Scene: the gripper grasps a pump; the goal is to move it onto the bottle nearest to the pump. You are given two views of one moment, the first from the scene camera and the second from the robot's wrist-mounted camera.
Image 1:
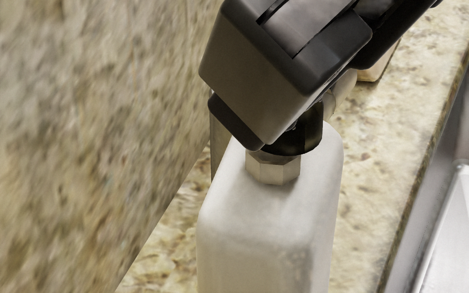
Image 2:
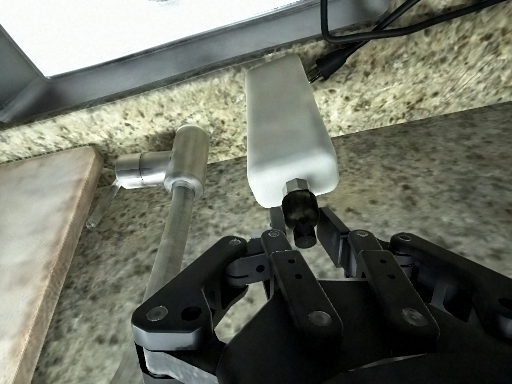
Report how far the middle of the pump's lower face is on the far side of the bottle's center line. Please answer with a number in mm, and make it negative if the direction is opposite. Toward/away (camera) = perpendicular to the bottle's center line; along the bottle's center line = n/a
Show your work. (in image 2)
Image 2: leading end at [298, 202], bottle at [297, 197]
Image 1: leading end at [283, 132], bottle at [274, 145]
Let g be the gap along the axis, d the offset away from image 2's camera, and s the offset to the right in image 2
s ≈ 0.2 mm
In image 2 it looks 3.4 mm out along the axis: 0.77 g + 0.64 d = 3.4
In image 1 it looks 2.8 mm across the axis (right is positive): -0.94 d - 0.33 s = 2.8
Solving: g = 6.9 mm, d = -3.0 mm
Final answer: -3.0
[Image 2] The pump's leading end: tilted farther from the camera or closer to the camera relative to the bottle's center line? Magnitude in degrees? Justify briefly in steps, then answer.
If it were straight, the pump would be seen about 51° from end-on
It's seen about 52° from end-on
Its rear end leans 52 - 51 = 1° farther from the camera, so its leading end points closer to the camera
Final answer: Closer, 1 degree
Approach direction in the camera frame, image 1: [0.00, 0.74, 0.68]
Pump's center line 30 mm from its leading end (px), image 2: [305, 242]
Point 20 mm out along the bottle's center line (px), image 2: [302, 220]
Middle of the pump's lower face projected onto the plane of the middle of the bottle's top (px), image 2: [297, 194]
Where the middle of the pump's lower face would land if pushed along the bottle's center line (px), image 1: [282, 148]
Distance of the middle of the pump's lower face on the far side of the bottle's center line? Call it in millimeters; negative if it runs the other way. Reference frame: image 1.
-1.2
